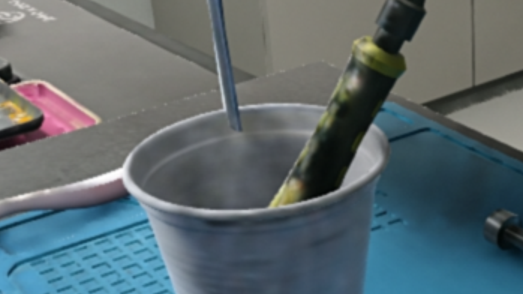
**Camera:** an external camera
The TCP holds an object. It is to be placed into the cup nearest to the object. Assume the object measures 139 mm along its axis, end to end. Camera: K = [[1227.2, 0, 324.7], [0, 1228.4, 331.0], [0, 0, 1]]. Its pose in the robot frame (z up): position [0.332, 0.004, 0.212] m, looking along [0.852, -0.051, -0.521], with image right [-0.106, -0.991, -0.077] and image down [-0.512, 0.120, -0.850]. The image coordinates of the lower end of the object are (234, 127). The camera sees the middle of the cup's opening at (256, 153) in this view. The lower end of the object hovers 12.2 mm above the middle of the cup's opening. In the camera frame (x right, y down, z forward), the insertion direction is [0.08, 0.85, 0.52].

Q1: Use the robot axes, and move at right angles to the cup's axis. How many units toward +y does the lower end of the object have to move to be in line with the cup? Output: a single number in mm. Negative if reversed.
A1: -4.9
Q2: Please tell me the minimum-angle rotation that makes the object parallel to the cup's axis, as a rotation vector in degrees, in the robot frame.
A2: [2, -4, 0]
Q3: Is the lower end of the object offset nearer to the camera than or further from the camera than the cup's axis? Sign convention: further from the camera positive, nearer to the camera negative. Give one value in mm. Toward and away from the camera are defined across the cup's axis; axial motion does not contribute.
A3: -11.8
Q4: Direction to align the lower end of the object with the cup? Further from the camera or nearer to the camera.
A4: further
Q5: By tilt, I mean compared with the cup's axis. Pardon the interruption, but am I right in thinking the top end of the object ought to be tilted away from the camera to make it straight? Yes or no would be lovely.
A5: No
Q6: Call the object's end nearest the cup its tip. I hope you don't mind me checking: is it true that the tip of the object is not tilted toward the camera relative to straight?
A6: No
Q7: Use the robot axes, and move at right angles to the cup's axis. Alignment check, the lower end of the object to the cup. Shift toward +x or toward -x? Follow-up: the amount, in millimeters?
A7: 11.7 mm +x
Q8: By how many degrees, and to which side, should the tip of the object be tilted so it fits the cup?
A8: 2° to the left
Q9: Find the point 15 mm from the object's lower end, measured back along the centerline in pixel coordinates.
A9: (225, 68)
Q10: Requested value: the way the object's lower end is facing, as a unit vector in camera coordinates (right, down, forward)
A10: [0.11, 0.88, 0.47]
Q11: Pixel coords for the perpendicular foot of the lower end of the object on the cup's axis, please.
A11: (251, 108)
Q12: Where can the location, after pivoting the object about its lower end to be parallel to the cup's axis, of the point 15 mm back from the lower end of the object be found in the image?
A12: (227, 69)
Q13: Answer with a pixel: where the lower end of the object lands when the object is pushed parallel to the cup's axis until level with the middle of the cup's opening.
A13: (239, 173)
